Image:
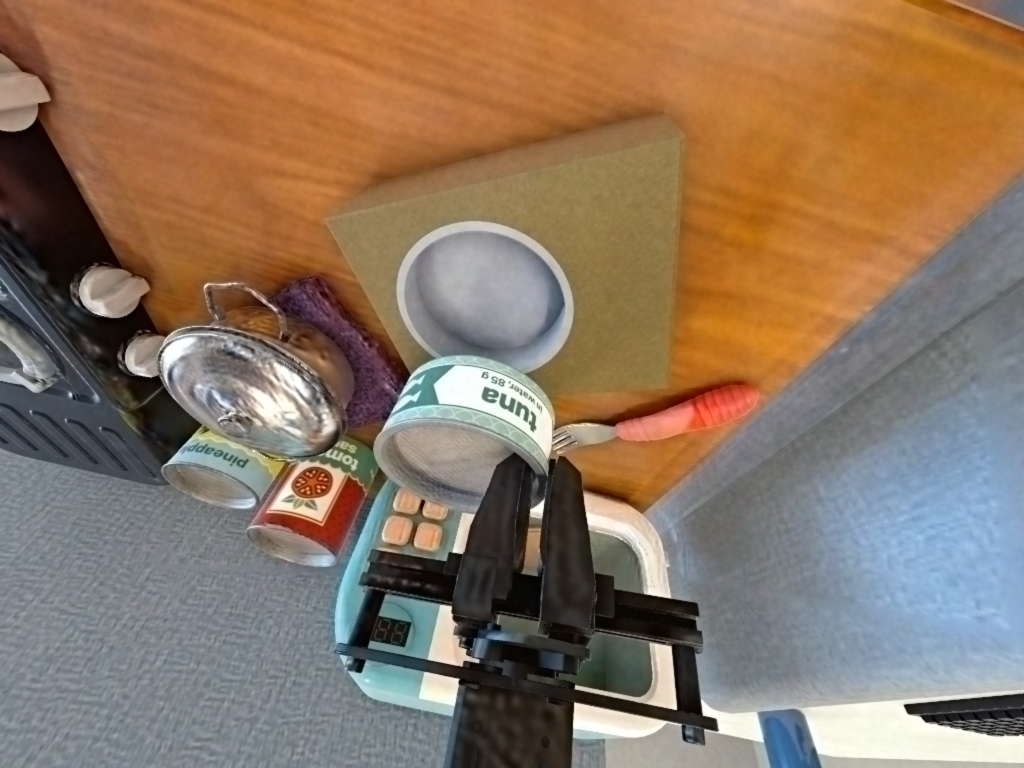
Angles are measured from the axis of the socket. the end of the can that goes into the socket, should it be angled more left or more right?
left
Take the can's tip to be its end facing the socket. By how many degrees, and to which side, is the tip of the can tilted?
2° to the right
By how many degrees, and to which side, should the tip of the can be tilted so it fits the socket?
2° to the left
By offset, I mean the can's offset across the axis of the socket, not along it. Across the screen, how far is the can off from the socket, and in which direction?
9.7 mm to the right
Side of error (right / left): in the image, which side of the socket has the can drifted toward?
Right
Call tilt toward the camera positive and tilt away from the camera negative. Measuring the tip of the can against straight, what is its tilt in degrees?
+3°
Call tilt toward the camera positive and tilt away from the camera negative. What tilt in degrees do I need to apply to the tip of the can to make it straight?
-3°
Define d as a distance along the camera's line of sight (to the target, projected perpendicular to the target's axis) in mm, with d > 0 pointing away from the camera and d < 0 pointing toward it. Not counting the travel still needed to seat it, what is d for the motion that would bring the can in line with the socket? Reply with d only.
-29.2
